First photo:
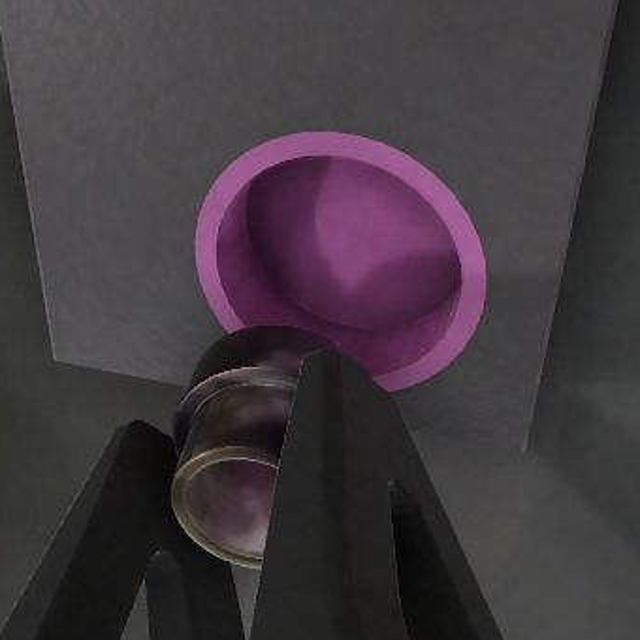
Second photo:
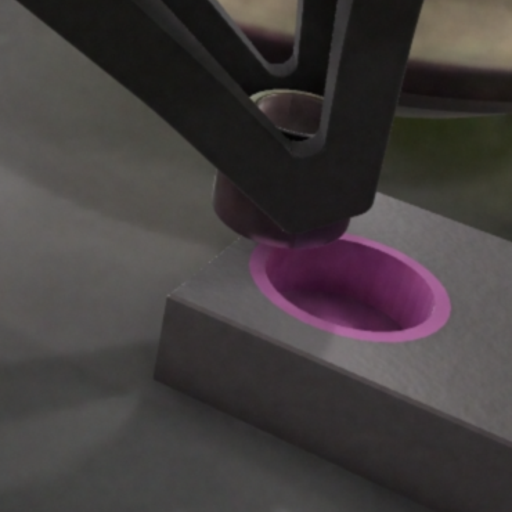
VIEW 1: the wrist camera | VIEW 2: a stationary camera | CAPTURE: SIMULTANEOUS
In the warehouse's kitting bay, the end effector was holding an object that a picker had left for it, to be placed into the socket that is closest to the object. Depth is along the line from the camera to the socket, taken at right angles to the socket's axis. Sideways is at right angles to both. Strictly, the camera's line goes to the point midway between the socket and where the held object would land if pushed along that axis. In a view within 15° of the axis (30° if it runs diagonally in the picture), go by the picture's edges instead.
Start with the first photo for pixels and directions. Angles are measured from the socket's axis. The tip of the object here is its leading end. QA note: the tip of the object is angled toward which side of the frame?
Left
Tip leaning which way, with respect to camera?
Away from the camera.
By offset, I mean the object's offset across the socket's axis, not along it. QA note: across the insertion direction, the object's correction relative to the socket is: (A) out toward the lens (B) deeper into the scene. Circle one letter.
A
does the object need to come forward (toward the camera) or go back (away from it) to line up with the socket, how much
forward, 17 mm
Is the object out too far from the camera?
Yes
